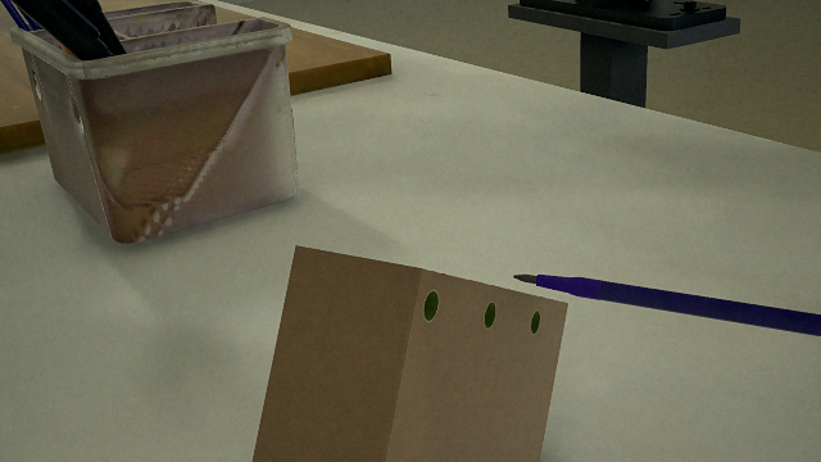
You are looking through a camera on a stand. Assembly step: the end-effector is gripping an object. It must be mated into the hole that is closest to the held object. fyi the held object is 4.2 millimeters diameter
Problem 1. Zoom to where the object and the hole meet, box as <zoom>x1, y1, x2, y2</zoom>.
<zoom>430, 170, 630, 370</zoom>
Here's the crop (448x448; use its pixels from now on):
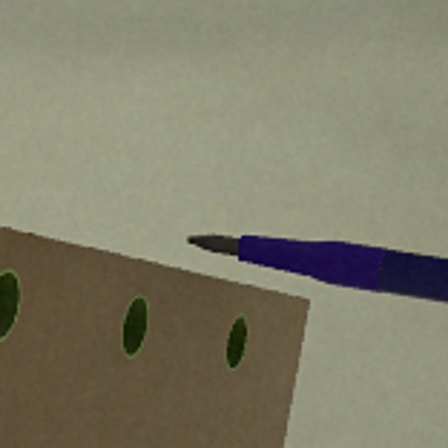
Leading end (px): (188, 239)
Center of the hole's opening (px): (135, 326)
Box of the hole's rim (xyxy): [122, 297, 147, 355]
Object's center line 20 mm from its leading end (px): (390, 271)
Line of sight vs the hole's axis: 67.3 degrees
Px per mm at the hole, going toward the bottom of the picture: 10.4
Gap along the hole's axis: 0.003 m
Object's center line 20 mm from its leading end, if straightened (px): (389, 274)
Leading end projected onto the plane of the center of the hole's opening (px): (156, 233)
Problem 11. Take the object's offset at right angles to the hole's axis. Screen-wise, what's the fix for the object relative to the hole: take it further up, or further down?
Take it further down on the screen.
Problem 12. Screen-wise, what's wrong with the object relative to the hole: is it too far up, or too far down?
It's too far up on the screen.
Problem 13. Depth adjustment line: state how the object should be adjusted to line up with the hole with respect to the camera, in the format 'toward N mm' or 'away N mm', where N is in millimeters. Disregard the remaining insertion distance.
toward 1 mm
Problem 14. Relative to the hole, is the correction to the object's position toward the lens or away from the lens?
Toward the lens
